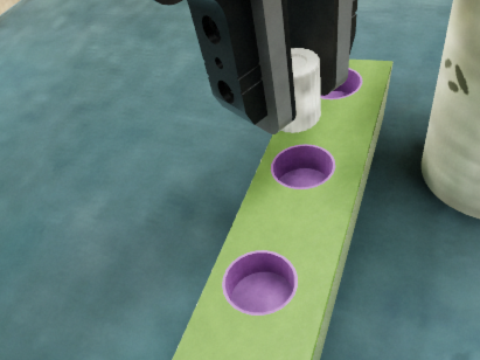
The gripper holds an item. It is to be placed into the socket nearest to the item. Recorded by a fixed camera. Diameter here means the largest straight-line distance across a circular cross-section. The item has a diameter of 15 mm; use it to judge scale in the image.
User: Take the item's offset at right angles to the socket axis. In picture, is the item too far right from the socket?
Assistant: No
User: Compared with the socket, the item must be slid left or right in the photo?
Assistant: Right
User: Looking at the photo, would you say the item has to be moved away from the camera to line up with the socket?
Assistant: No
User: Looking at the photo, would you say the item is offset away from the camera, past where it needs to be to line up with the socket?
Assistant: Yes
